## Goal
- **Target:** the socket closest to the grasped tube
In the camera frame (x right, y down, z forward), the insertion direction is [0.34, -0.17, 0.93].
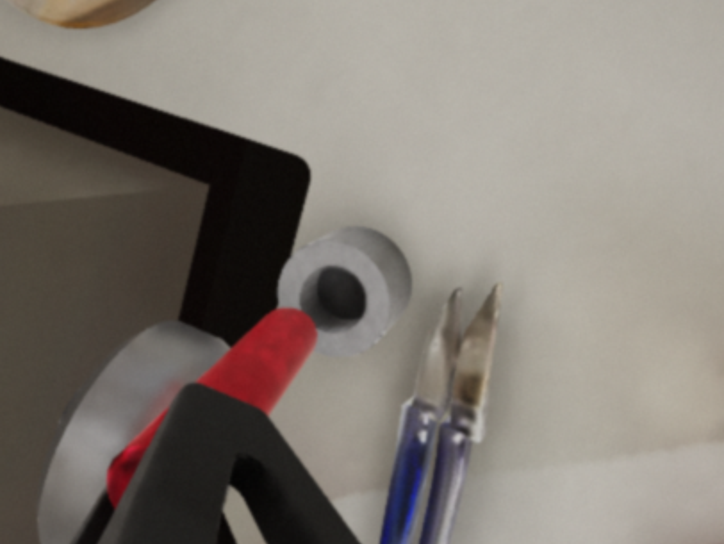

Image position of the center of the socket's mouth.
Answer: (332, 299)
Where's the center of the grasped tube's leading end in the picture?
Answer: (288, 335)
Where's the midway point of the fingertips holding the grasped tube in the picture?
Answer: (193, 432)
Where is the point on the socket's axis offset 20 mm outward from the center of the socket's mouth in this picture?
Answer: (301, 322)
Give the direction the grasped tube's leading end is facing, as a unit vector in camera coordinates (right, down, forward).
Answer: [0.25, -0.24, 0.94]
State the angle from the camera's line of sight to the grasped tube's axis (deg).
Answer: 29°
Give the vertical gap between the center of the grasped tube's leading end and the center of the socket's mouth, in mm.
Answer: 31.8 mm
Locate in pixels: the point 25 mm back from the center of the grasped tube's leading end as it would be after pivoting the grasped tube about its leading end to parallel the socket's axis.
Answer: (233, 376)
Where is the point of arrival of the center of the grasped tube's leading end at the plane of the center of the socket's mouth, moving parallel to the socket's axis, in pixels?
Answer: (338, 297)
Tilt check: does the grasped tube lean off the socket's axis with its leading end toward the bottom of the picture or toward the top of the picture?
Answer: Up
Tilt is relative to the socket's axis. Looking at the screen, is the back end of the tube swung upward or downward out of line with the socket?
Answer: downward
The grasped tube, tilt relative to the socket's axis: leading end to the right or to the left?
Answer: Left
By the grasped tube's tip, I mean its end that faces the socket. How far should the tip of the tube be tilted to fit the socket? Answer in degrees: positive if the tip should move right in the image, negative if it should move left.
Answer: +5°
